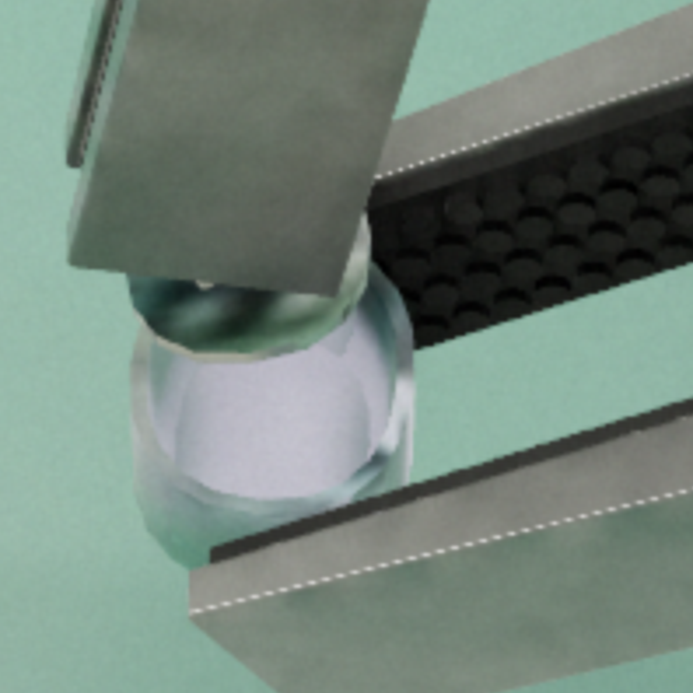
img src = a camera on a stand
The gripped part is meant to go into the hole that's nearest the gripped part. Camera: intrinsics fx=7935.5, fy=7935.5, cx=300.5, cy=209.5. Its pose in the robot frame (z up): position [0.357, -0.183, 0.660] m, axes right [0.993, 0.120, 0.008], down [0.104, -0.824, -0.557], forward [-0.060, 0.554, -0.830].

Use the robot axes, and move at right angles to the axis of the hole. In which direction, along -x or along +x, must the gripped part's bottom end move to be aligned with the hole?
+x
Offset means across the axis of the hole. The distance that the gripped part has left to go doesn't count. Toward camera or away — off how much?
7.0 mm away from the camera.
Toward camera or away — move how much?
7.0 mm toward the camera.
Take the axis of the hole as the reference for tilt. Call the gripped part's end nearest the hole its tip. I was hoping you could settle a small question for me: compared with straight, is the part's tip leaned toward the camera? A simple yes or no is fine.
Yes
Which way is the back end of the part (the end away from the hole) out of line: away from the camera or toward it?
Away from the camera
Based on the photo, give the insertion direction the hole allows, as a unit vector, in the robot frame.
[0.00, 0.00, -1.00]
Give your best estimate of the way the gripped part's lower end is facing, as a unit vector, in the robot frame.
[0.17, -0.17, -0.97]
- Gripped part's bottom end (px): (248, 255)
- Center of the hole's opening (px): (273, 372)
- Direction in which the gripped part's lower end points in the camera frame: [0.14, 0.70, 0.71]
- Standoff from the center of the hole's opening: 6.6 mm
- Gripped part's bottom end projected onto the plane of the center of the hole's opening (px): (247, 300)
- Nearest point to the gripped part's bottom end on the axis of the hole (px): (274, 328)
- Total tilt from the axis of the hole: 13.6 degrees
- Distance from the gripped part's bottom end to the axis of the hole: 7.3 mm
